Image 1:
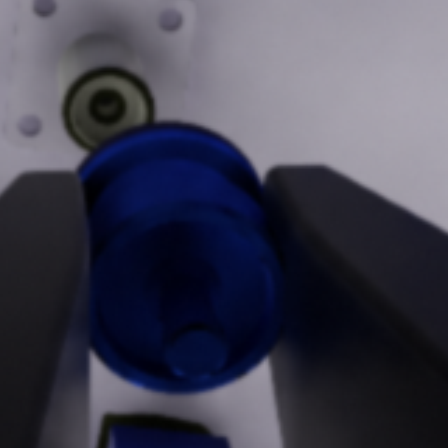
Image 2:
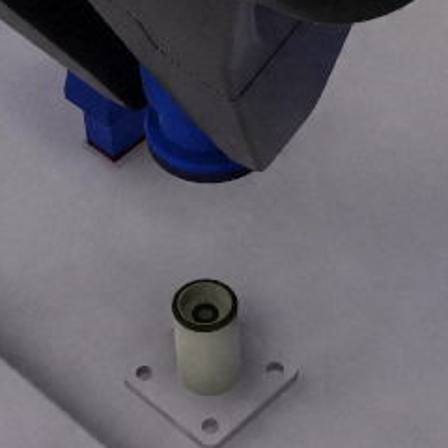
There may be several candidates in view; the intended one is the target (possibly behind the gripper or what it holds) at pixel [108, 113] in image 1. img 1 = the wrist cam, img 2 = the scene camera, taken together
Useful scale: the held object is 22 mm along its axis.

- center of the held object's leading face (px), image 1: (162, 212)
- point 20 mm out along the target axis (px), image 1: (123, 181)
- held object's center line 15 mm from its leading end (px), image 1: (184, 301)
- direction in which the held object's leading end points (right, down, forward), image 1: [0.01, -0.33, 0.94]
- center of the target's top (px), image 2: (204, 303)
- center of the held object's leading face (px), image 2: (212, 137)
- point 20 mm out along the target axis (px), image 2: (196, 198)
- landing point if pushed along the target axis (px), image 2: (222, 305)
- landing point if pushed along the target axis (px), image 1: (132, 102)

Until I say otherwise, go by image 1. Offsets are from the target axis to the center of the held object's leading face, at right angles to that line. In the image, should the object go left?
Yes

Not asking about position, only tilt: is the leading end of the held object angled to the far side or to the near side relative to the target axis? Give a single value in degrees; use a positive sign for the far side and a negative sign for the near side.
-2.8

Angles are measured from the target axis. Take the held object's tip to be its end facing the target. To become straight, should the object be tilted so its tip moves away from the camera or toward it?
It should be tilted so its tip moves away from the camera.
